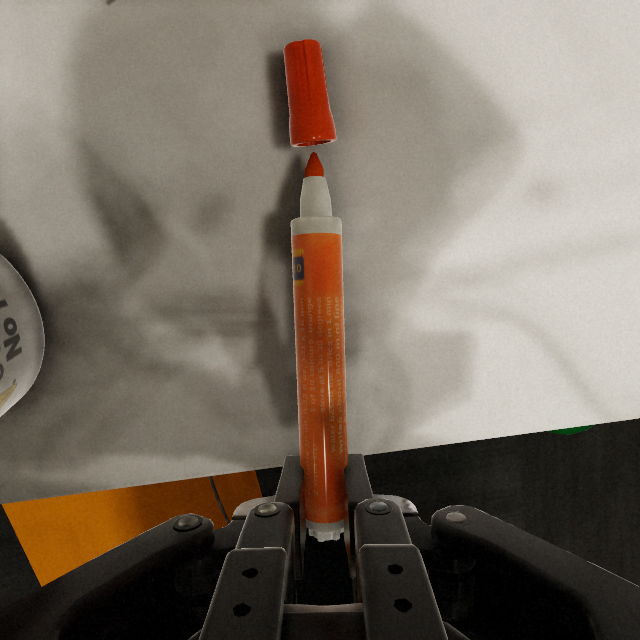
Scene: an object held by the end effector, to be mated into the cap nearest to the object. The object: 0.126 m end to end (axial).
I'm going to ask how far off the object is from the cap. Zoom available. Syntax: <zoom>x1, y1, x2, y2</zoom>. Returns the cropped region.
<zoom>240, 110, 380, 250</zoom>
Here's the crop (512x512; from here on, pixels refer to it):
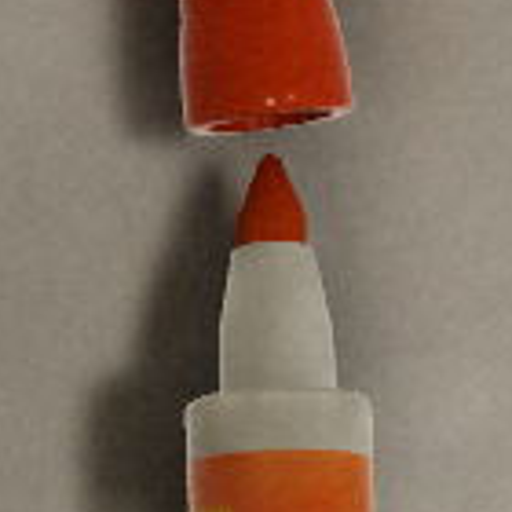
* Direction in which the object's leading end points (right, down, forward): [-0.03, -1.00, -0.05]
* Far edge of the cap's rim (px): (270, 128)
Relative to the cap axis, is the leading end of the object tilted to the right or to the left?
Right
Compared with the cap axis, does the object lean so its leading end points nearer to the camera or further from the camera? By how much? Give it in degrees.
13.4 degrees further
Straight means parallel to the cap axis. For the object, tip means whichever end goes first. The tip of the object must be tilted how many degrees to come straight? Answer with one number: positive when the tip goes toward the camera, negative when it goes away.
+13.4°
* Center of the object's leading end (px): (269, 153)
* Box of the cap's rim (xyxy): [206, 110, 333, 132]
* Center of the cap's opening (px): (269, 121)
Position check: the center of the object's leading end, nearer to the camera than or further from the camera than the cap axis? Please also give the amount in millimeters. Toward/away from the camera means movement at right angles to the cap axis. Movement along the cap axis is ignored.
Hard to tell from this view: somewhere between 5.0 mm nearer and 8.0 mm further. I'd look again from closer, or from another side.
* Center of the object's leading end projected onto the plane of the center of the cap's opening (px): (265, 122)
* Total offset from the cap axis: 0.4 mm
